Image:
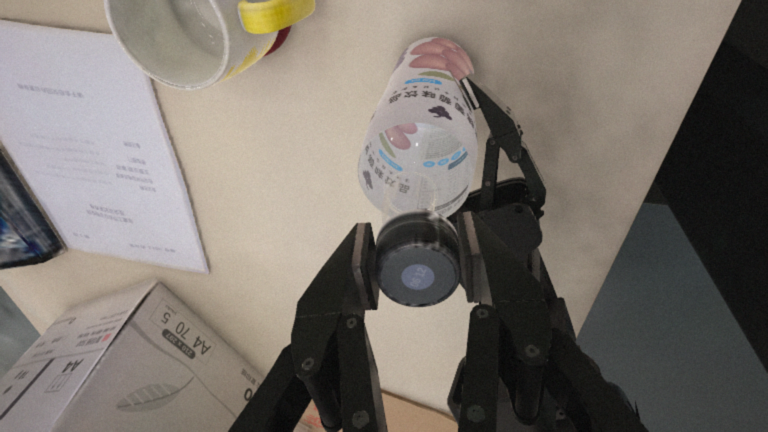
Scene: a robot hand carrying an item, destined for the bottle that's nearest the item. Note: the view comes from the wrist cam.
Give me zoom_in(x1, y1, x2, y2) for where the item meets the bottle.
zoom_in(310, 130, 520, 340)
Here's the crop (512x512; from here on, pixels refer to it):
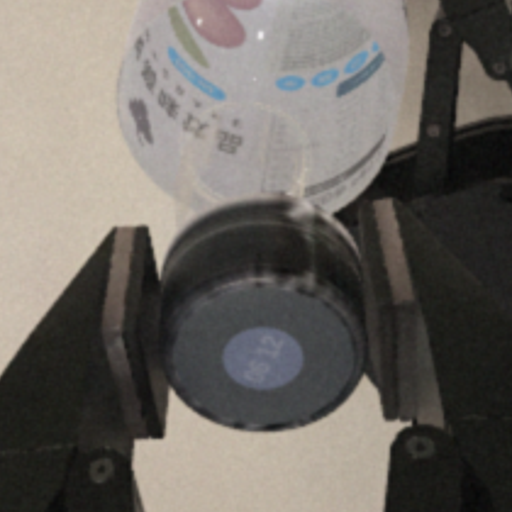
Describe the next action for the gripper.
Tilt the item's rear end 6° left and 8° farther from the camera, pivoting on its leading end. Shift the item 6.3 mm left and 16.9 mm farther from the camera. Then slide it straight on.
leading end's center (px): (261, 276)
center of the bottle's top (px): (235, 213)
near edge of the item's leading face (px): (275, 191)
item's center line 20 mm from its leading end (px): (263, 358)
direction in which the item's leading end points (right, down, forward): [0.05, -0.53, 0.85]
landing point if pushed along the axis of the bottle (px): (280, 149)
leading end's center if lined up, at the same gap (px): (211, 342)
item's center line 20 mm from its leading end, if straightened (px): (247, 370)
